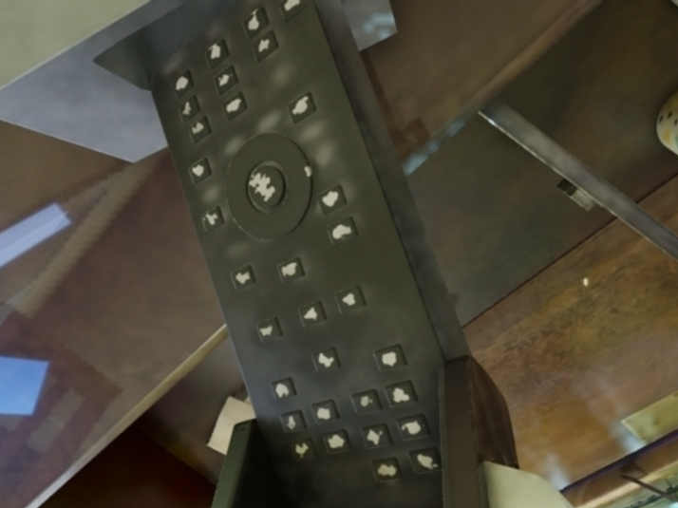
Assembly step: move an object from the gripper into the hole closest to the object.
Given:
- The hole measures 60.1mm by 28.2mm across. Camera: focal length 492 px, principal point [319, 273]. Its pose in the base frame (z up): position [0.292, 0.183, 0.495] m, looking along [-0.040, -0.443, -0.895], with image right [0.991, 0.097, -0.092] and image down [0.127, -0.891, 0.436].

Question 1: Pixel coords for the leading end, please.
[238, 34]
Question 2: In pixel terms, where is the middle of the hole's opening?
[208, 31]
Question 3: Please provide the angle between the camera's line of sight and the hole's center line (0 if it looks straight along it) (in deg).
57
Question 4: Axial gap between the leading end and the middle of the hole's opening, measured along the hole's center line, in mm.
2.2 mm
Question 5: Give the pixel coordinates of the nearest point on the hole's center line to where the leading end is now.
[210, 38]
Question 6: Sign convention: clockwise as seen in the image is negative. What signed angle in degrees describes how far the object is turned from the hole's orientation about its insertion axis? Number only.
15
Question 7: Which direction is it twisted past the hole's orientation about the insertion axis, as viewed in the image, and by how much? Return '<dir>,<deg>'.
counterclockwise,15
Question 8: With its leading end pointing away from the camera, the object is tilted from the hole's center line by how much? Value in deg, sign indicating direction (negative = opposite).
1
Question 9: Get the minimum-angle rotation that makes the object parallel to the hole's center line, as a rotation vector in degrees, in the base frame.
[1, 0, 0]
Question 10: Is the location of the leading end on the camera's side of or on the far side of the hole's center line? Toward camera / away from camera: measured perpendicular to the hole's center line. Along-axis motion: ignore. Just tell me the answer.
Far side
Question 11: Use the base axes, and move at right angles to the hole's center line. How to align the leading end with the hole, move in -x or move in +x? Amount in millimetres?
7.0 mm -x
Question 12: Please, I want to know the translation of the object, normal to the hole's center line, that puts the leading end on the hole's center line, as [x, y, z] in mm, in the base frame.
[-7.0, -1.7, 4.1]
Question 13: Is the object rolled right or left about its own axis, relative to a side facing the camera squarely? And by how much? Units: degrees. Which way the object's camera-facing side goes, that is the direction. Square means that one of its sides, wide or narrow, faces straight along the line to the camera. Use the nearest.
30 degrees left
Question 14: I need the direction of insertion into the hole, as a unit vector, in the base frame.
[-0.45, 0.77, -0.46]
